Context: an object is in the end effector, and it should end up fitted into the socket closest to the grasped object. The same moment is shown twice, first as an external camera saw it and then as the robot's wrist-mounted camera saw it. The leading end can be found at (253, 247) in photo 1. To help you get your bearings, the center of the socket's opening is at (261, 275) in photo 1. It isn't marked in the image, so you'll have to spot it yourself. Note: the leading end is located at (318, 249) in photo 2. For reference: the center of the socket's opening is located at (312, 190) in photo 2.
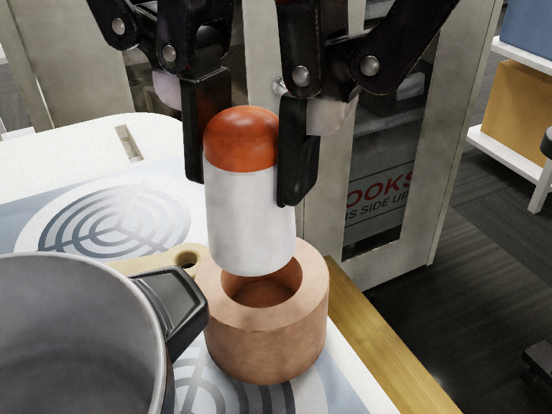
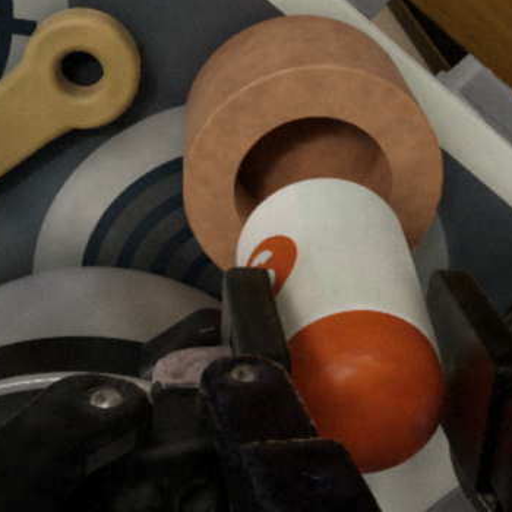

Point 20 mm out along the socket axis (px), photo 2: (323, 233)
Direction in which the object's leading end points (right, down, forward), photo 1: [0.02, 0.78, 0.62]
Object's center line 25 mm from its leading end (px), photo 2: (336, 314)
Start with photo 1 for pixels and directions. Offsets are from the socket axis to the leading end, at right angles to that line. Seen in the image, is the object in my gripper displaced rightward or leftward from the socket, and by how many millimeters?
Leftward, 2.6 mm
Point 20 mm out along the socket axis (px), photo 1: (258, 241)
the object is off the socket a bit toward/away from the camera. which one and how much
toward, 3.1 mm
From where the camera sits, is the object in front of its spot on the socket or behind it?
in front
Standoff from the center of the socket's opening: 19.7 mm
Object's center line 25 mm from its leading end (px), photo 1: (249, 197)
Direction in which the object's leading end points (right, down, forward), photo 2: [0.01, -0.48, 0.88]
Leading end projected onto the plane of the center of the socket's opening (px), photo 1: (256, 281)
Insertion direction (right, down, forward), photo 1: [0.03, 0.78, 0.63]
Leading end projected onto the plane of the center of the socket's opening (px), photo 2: (308, 206)
